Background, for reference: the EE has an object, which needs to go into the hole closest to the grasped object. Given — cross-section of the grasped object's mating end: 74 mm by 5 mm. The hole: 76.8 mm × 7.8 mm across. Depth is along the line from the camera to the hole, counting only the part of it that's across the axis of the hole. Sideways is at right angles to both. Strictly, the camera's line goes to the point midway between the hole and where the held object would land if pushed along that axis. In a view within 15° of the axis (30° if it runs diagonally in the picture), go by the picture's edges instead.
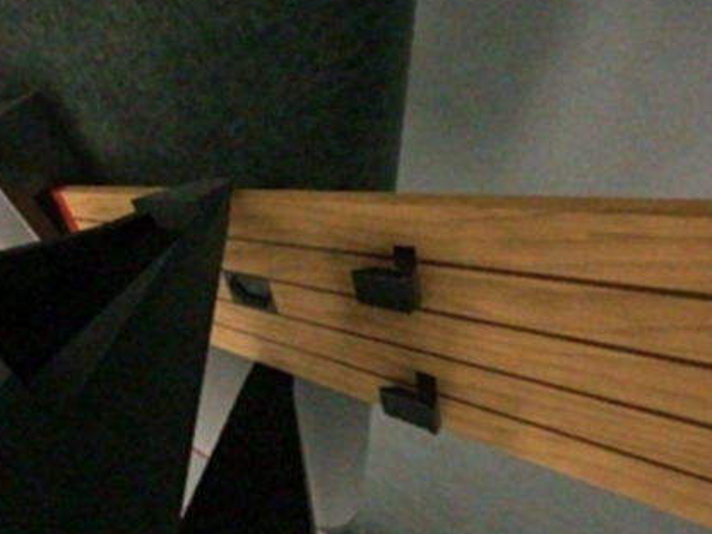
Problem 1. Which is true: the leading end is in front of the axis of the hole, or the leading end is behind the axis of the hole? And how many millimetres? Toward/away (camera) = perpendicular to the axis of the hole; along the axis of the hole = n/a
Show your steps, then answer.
Leading end at (87, 250), hole at (79, 248)
Gap along the axis ≈ 4.0 mm
Pushed straight in, it lands at (82, 248)
Its miss has a component of 2.5 px away from the viewer
Scale that way ≈ 1.54 px/mm
Offset = 2.5 / 1.54 = 1.6 mm
Answer: 1.6 mm behind
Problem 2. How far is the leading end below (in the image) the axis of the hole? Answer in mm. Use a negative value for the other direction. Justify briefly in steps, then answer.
Leading end at (87, 250), hole at (79, 248)
Gap along the axis ≈ 4.0 mm
Pushed straight in, it lands at (82, 248)
Its miss has a component of 0.8 px toward the top of the picture
Scale that way ≈ 2.14 px/mm
Offset = 0.8 / 2.14 = 0.4 mm
Answer: -0.4
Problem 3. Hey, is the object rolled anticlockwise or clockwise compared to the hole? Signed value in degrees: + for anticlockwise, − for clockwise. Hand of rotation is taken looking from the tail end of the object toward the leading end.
-8
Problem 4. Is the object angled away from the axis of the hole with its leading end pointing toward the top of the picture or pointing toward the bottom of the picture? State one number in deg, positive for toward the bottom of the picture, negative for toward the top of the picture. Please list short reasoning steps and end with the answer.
Leading end at (87, 250)
50 mm back along its center line: (164, 266)
If it were straight, that would be at (163, 269)
The difference has a component of 3.3 px toward the top of the picture
At about 2.67 px/mm, that's 3.3 / 2.67 = 1.2 mm
Its tail end leans asin(1.2 / 50) = 1° that way, so its leading end points toward the bottom of the picture
Answer: 1
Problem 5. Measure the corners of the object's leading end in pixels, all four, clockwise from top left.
(51, 192), (59, 186), (118, 300), (112, 307)
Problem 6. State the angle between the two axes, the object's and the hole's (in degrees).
1
